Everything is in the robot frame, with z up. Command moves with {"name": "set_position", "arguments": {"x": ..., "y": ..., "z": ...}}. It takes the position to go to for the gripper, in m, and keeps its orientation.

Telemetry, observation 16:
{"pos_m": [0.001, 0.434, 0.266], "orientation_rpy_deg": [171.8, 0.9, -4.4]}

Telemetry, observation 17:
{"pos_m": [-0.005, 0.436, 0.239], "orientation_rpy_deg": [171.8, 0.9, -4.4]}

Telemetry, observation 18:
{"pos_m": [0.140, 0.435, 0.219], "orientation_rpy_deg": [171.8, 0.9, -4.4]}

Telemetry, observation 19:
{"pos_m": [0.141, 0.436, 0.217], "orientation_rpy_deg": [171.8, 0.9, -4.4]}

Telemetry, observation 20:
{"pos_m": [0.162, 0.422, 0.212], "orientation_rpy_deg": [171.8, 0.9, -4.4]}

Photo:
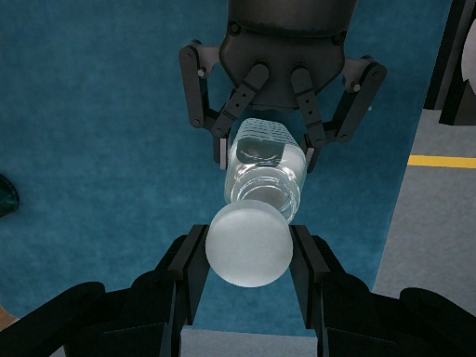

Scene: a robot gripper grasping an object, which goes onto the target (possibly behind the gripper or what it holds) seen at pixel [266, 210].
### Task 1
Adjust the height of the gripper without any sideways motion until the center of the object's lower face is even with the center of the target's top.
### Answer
{"name": "set_position", "arguments": {"x": 0.162, "y": 0.422, "z": 0.186}}
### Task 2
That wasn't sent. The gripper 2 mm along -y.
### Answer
{"name": "set_position", "arguments": {"x": 0.162, "y": 0.420, "z": 0.212}}
